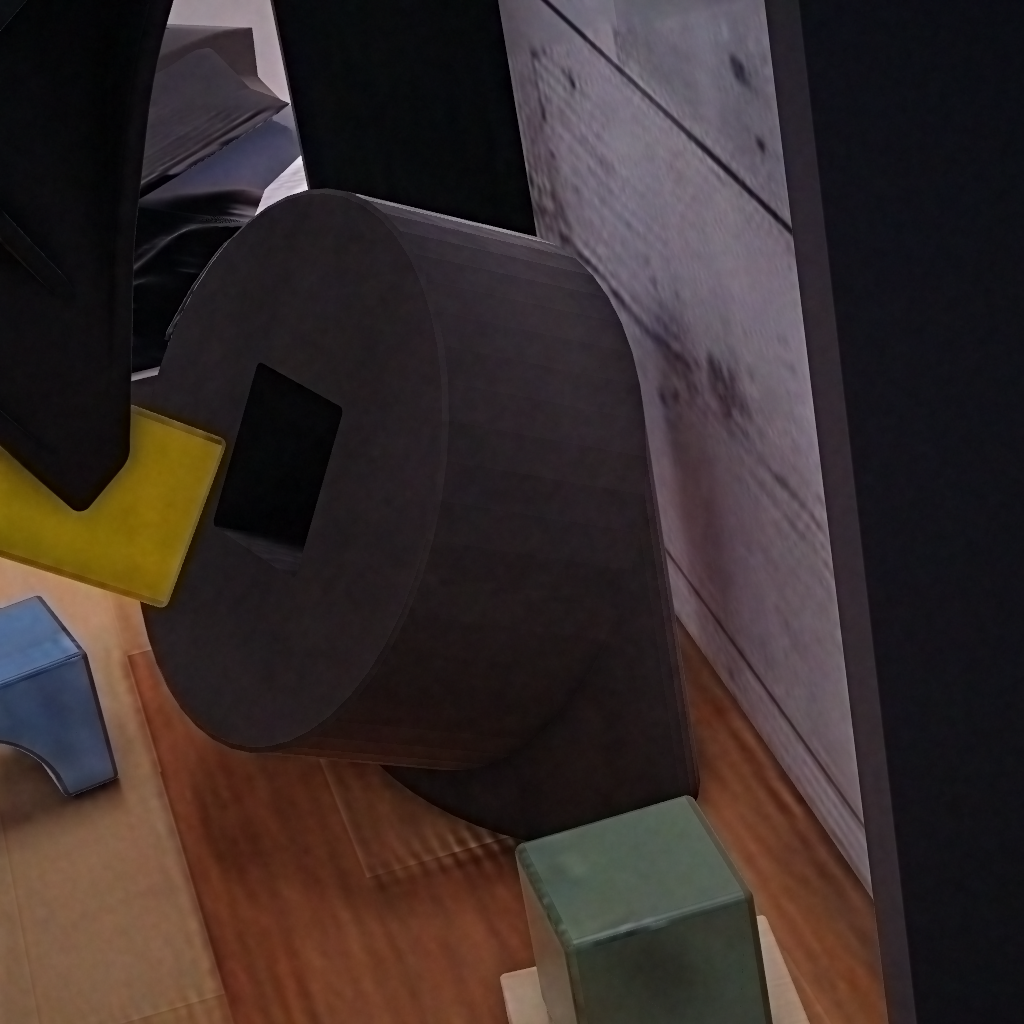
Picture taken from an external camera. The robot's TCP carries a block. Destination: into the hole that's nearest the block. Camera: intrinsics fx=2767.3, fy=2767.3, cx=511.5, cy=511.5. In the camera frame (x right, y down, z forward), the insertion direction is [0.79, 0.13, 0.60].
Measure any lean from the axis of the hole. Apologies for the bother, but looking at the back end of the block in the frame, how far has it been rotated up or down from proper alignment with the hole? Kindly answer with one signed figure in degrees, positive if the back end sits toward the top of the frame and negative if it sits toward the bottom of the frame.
+9°
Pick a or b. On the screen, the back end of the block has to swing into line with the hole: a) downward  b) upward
a
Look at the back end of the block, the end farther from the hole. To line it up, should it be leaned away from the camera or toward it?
Away
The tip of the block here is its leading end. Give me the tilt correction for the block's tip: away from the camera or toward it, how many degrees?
Toward the camera, 3°
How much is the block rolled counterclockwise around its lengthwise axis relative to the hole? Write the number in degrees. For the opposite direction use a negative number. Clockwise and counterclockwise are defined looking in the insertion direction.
6
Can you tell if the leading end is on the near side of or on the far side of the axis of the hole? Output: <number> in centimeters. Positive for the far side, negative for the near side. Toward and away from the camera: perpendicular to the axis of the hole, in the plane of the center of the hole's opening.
-0.39
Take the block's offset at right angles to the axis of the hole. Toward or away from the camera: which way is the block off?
Toward the camera
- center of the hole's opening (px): (276, 468)
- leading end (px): (155, 507)
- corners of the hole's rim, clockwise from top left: (258, 360), (344, 408), (294, 580), (212, 524)
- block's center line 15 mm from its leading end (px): (81, 482)
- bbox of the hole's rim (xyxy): [212, 360, 344, 580]
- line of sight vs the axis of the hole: 58°
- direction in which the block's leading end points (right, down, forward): [0.72, 0.27, 0.63]
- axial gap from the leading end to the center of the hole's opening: 2.47 cm
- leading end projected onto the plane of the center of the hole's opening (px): (279, 525)
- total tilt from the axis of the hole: 9°
